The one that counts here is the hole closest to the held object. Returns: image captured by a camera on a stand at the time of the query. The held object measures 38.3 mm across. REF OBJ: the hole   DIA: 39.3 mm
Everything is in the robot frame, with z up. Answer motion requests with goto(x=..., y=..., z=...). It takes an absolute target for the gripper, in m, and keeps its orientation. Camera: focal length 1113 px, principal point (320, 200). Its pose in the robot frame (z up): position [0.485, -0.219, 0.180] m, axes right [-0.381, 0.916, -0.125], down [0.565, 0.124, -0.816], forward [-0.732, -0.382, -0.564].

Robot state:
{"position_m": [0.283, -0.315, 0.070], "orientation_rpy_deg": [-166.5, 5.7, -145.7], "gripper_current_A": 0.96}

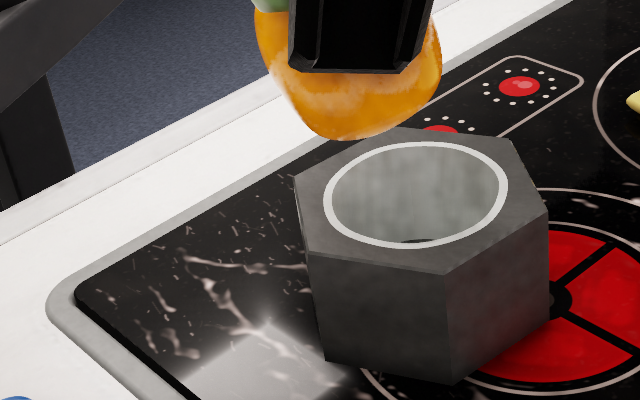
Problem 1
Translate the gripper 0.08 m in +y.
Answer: goto(x=0.283, y=-0.235, z=0.070)

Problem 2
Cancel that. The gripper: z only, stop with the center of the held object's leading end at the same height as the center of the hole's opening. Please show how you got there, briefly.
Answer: Now at [0.283, -0.315, 0.070]
Move by [0.000, 0.000, -0.018]
x: 0.283 + 0.000 = 0.283
y: -0.315 + 0.000 = -0.315
z: 0.070 - 0.018 = 0.052
So: goto(x=0.283, y=-0.315, z=0.052)
